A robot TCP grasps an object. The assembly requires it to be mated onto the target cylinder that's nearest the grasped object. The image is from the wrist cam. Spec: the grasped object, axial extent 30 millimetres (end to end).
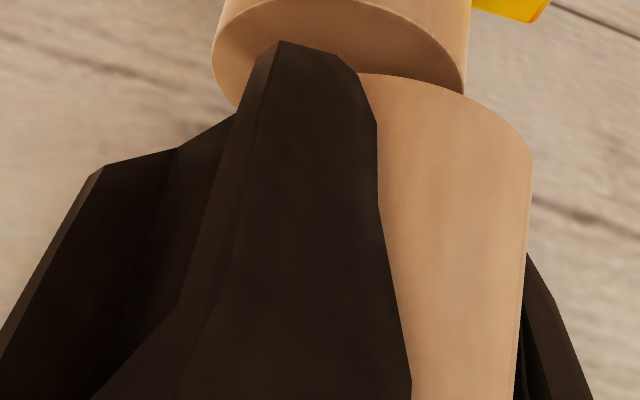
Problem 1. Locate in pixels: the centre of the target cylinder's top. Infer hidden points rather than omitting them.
(334,89)

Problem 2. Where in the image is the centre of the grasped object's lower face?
(388,156)

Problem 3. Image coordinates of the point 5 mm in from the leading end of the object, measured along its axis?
(380,199)

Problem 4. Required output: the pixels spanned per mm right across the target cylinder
8.9

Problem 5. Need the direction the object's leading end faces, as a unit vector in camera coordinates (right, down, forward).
[0.22, -0.88, 0.41]

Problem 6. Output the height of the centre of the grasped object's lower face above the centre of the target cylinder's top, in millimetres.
9

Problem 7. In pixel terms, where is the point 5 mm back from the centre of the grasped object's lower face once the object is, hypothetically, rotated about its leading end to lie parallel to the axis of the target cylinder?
(382,199)

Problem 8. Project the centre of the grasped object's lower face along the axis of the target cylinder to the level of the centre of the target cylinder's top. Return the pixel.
(399,88)

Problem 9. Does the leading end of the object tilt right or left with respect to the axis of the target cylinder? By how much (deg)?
2° right

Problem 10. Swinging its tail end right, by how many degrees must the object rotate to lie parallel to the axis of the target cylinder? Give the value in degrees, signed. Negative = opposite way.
2

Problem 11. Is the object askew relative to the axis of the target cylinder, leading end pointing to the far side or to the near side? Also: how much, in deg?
3° to the near side

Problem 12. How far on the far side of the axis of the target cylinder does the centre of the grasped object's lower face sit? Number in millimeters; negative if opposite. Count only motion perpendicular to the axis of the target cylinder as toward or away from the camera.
-2

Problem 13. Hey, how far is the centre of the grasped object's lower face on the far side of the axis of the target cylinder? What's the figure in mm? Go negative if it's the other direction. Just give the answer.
-2
